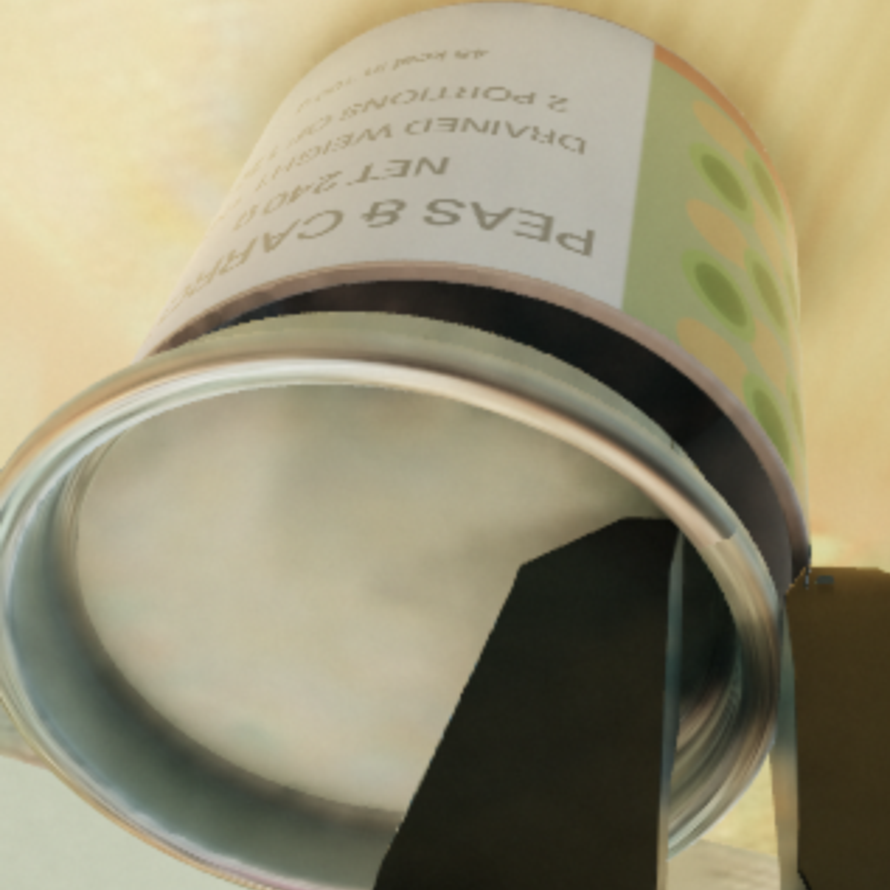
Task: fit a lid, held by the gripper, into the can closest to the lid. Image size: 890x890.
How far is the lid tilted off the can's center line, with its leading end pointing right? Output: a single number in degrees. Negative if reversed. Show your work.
Leading end at (401, 595)
10 mm back along its center line: (379, 683)
If it were straight, that would be at (378, 679)
The difference has a component of 1.3 px right
At about 12.75 px/mm, that's 1.3 / 12.75 = 0.1 mm
Its back end leans asin(0.1 / 10) = 1° that way, so its leading end points left
Final answer: -1

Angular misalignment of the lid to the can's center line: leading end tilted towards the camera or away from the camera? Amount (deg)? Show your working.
If it were straight, the lid would be seen about 42° from end-on
It's seen about 45° from end-on
Its back end leans 45 - 42 = 3° away from the camera, so its leading end points towards the camera
Final answer: Towards, 3°

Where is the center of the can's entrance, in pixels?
(447, 581)

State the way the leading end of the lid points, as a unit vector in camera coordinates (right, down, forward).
[0.02, -0.61, 0.79]

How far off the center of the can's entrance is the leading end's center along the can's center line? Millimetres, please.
3.1 mm

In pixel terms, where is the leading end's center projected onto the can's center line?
(442, 605)

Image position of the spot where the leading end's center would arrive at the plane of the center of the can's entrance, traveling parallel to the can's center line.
(407, 572)
